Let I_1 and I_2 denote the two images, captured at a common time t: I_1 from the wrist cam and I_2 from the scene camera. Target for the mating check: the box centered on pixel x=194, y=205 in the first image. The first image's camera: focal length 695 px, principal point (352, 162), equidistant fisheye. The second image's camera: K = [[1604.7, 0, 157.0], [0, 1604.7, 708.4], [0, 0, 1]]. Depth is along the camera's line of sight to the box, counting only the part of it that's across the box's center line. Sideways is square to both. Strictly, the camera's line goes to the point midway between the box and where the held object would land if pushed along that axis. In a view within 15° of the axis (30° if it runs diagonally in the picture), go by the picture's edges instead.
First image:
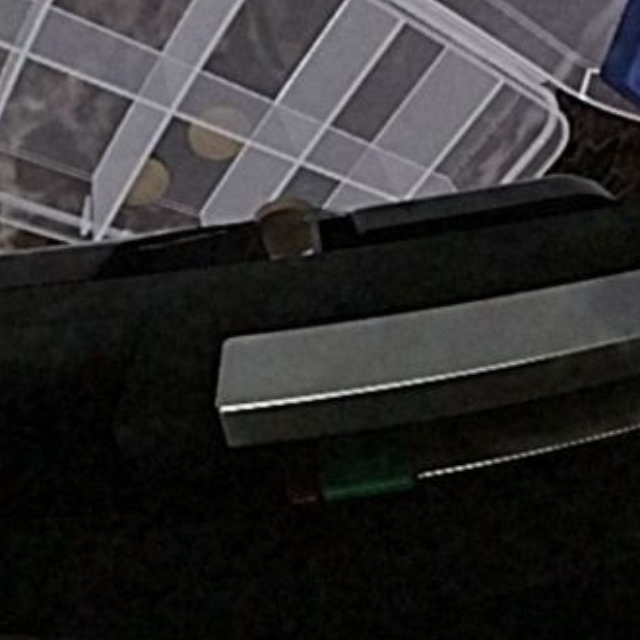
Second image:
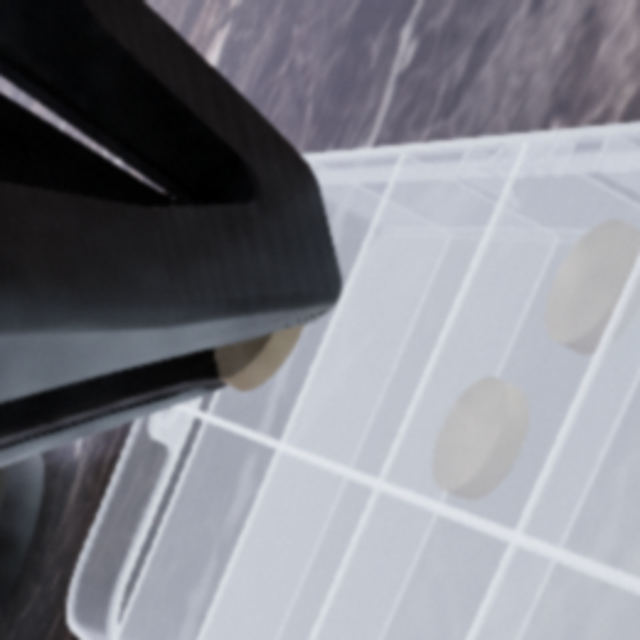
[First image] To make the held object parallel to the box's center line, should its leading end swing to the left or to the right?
left

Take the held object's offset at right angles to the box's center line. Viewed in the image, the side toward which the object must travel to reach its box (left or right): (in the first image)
Left

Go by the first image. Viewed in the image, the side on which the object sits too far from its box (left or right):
Right

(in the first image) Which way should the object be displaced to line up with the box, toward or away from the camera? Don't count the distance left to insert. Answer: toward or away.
toward

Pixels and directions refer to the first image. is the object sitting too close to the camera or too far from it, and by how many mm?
too far from the camera, 5.3 mm
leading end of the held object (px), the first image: (286, 216)
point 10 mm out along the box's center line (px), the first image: (202, 244)
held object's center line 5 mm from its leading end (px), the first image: (288, 236)
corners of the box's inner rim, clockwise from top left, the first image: (172, 115), (296, 163), (213, 279), (97, 246)
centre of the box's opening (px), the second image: (391, 307)
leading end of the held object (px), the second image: (279, 344)
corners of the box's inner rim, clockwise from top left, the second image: (403, 154), (522, 144), (378, 478), (282, 442)
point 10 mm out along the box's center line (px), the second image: (299, 263)
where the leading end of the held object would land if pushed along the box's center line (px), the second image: (308, 357)
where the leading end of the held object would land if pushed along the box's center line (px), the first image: (281, 204)

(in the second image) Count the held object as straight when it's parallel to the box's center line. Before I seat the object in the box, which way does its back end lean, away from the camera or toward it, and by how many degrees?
Toward the camera, by 6.8 degrees.
